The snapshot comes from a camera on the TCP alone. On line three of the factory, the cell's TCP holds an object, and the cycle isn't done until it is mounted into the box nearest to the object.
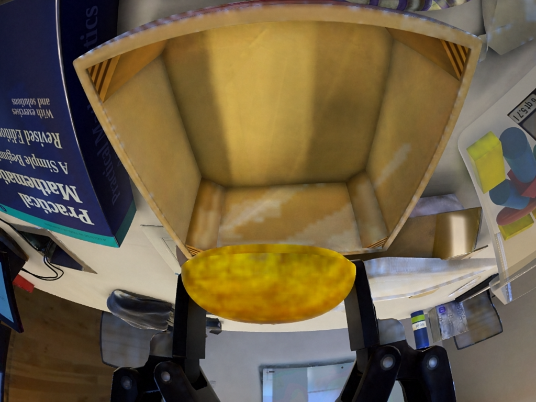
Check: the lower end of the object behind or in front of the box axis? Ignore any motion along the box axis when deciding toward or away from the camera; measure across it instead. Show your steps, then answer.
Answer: Leading end at (268, 267), box at (286, 186)
Gap along the axis ≈ 24.3 mm
Pushed straight in, it lands at (268, 220)
Its miss has a component of 33.1 px away from the viewer
Scale that way ≈ 1.44 px/mm
Offset = 33.1 / 1.44 = 23.0 mm
=> Behind
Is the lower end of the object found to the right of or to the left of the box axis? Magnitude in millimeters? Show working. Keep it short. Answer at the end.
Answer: Leading end at (268, 267), box at (286, 186)
Gap along the axis ≈ 24.3 mm
Pushed straight in, it lands at (268, 220)
Its miss has a component of 18.2 px to the left
Scale that way ≈ 2.3 px/mm
Offset = 18.2 / 2.3 = 7.9 mm
=> 7.9 mm left
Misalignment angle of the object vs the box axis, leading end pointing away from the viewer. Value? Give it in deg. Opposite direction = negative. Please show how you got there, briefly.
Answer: Leading end at (268, 267)
20 mm back along its center line: (268, 314)
If it were straight, that would be at (268, 313)
The difference has a component of 2.1 px away from the viewer
At about 0.54 px/mm, that's 2.1 / 0.54 = 3.9 mm
Its back end leans asin(3.9 / 20) = 11° that way, so its leading end points toward the viewer
=> -11
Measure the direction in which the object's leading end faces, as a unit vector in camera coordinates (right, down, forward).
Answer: [0.00, -0.88, 0.48]
